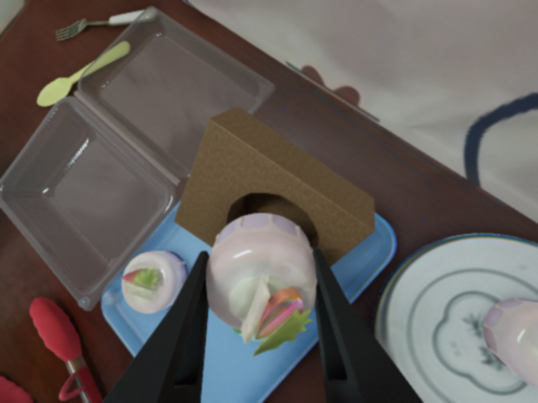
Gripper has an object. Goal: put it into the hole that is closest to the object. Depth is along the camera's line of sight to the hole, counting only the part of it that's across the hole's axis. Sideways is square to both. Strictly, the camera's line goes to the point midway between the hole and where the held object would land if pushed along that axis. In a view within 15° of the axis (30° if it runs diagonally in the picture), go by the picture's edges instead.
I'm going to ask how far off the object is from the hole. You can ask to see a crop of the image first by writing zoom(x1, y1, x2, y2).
zoom(200, 140, 390, 330)
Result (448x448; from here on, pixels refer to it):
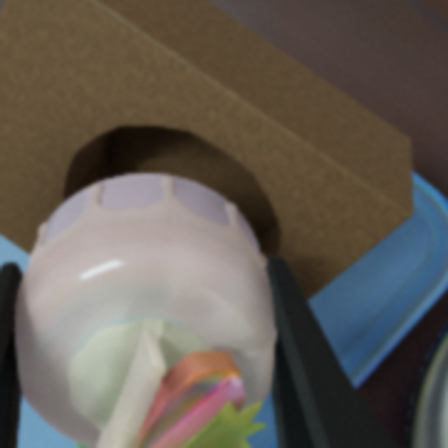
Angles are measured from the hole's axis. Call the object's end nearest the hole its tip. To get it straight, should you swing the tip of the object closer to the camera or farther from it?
closer
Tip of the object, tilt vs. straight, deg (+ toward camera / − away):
-16°
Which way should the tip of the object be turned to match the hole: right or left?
Right
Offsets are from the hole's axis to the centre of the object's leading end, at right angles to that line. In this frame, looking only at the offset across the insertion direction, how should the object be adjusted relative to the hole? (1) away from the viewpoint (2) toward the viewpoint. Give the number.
2
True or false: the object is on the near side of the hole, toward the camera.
False
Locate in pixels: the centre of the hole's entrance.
(165, 225)
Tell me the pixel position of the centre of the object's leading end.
(147, 276)
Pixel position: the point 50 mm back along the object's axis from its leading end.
(145, 421)
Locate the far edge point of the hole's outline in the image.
(131, 291)
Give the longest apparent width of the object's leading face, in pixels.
231 px
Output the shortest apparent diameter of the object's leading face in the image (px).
190 px
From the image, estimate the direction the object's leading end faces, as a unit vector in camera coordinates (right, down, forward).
[-0.02, -0.40, 0.92]
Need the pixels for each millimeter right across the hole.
3.3
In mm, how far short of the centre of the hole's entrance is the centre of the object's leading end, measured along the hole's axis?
14.4 mm
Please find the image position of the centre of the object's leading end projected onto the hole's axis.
(149, 256)
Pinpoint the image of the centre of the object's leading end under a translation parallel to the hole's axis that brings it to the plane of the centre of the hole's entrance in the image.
(164, 244)
